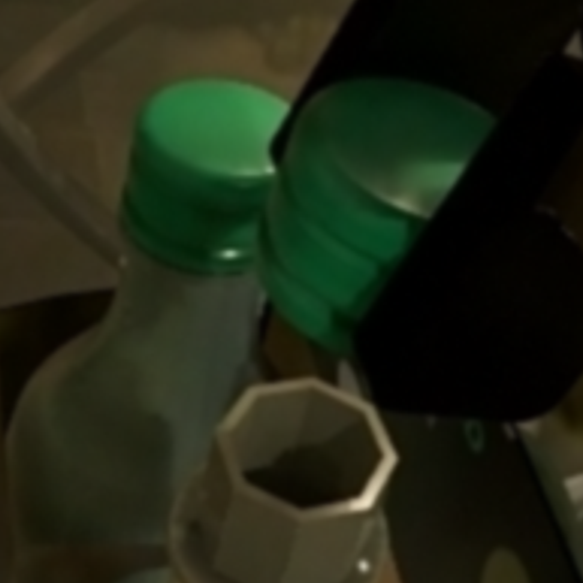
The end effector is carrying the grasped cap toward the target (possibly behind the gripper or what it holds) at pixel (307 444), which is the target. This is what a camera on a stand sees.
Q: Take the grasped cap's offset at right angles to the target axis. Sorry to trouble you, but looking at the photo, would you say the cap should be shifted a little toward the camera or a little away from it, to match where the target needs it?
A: toward
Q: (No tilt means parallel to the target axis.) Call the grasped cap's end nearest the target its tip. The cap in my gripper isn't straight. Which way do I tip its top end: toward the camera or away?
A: Toward the camera.
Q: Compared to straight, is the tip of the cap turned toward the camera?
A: Yes
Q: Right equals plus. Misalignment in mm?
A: 1 mm
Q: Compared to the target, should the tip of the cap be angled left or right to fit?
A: Right.
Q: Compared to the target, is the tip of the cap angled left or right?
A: Left.
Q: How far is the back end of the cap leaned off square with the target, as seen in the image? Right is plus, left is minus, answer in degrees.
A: 3.4°
